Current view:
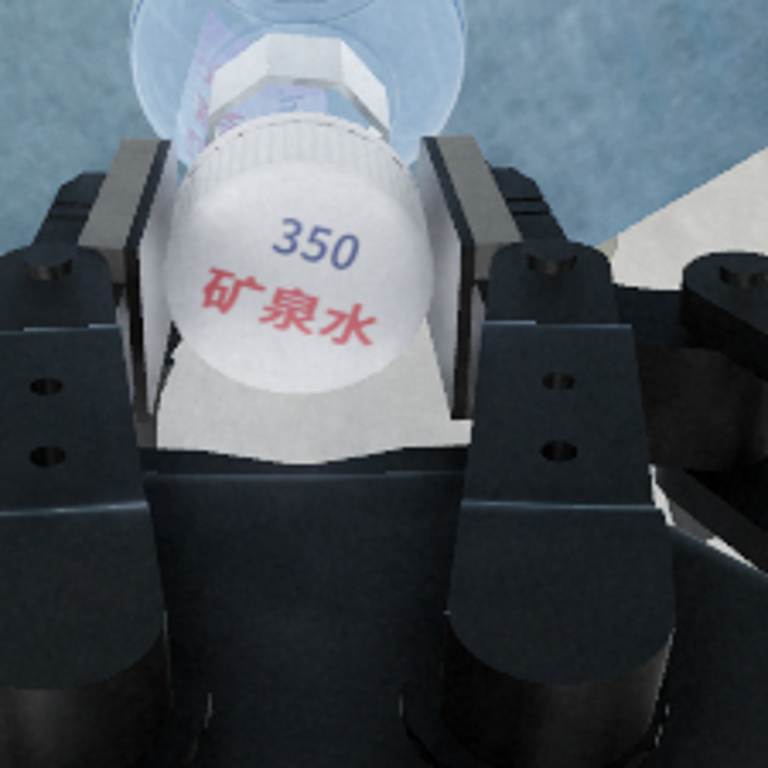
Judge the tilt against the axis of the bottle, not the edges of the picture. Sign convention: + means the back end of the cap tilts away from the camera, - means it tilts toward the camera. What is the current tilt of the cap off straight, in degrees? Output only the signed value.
-8
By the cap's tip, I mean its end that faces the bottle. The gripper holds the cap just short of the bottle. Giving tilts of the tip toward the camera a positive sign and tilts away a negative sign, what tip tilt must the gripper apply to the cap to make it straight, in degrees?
+8°
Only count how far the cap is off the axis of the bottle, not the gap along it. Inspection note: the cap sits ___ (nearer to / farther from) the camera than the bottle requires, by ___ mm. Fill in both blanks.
Farther from, 2.3 mm
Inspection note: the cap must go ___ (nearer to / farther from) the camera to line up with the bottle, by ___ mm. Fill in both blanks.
Nearer to, 2.3 mm
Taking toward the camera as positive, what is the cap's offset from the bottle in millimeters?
-2.3 mm
